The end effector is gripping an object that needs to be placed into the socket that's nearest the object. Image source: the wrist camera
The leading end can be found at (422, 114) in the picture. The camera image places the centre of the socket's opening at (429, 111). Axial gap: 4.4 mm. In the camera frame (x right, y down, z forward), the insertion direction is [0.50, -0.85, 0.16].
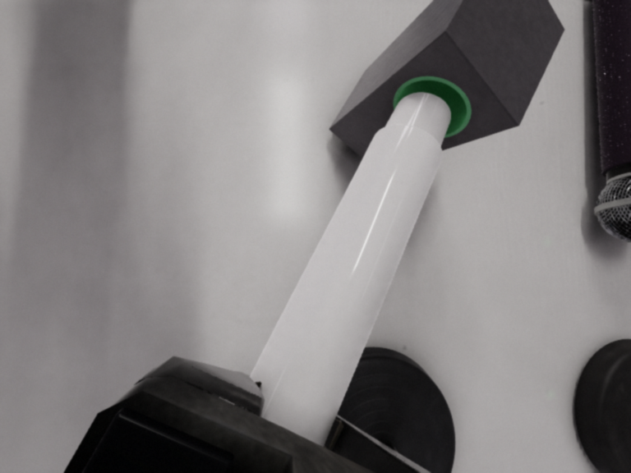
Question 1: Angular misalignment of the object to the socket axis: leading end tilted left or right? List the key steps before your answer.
Leading end at (422, 114)
50 mm back along its center line: (380, 205)
If it were straight, that would be at (373, 203)
The difference has a component of 7.0 px right
At about 2.35 px/mm, that's 7.0 / 2.35 = 3.0 mm
Its back end leans asin(3.0 / 50) = 3° that way, so its leading end points left
So: left
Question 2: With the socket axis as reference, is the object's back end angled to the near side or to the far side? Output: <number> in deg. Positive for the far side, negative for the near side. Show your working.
Leading end at (422, 114)
50 mm back along its center line: (380, 205)
If it were straight, that would be at (373, 203)
The difference has a component of 1.5 px to the near side
At about 0.88 px/mm, that's 1.5 / 0.88 = 1.7 mm
Its back end leans asin(1.7 / 50) = 2° that way, so its leading end points to the far side
So: -2
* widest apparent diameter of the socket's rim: 71 px
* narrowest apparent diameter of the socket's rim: 54 px
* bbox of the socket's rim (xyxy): [396, 80, 466, 135]
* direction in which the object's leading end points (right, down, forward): [0.45, -0.87, 0.20]
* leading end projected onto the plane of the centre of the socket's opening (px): (426, 106)
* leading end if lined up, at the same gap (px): (425, 118)
